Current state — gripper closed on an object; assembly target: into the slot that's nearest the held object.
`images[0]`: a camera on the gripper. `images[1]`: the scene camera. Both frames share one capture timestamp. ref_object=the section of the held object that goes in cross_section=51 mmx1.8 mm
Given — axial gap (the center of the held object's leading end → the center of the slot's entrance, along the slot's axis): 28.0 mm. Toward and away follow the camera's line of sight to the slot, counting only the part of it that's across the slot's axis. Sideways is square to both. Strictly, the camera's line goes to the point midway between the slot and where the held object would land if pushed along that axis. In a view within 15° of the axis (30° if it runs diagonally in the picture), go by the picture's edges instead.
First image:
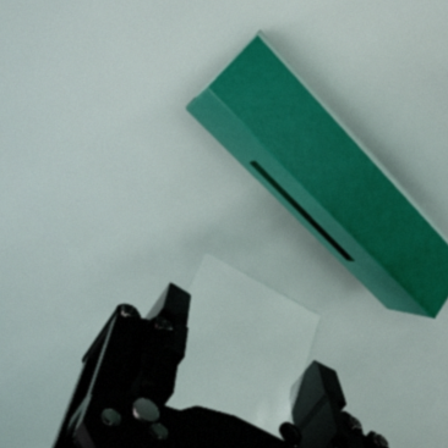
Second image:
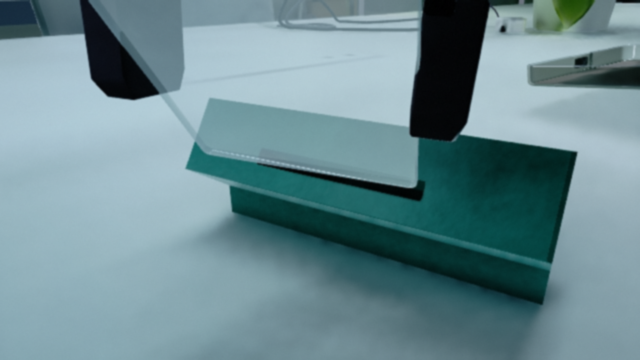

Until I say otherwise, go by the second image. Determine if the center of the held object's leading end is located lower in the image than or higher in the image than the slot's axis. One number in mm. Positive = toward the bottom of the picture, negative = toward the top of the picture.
+2.8
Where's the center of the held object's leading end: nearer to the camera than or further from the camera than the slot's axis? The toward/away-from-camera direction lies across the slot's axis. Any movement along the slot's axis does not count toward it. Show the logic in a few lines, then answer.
The second image: leading end at (304, 167), slot at (332, 171)
The first image: leading end at (265, 283), slot at (303, 213)
Let g be the gap along the axis, d the offset away from the second image's camera, and s the offset downward in the second image
s ≈ 2.8 mm
In the second image it looks 6.0 mm out along the axis: 0.48 g + 0.88 d - 0.02 s = 6.0
In the first image it looks 28.7 mm out along the axis: 0.94 g - 0.2 d + 0.28 s = 28.7
Solving: g = 27.9 mm, d = -8.3 mm
Answer: Nearer
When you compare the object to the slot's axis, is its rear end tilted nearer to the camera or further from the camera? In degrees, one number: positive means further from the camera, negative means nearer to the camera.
-5
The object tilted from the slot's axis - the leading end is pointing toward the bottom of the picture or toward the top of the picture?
Down
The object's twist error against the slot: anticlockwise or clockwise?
The twist error is anticlockwise.
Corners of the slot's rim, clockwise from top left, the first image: (248, 162), (254, 160), (355, 261), (347, 261)
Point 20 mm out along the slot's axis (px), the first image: (270, 254)
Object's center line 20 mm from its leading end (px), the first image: (246, 333)
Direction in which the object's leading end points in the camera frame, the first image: [0.33, -0.79, 0.51]
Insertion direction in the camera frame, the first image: [0.60, -0.74, 0.30]
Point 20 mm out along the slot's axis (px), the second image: (300, 151)
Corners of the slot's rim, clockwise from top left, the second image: (261, 147), (426, 181), (421, 201), (256, 163)
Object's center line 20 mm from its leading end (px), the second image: (282, 114)
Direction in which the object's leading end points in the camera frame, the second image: [0.18, 0.47, 0.86]
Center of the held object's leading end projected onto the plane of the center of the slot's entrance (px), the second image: (350, 193)
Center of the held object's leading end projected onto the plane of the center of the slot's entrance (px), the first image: (310, 226)
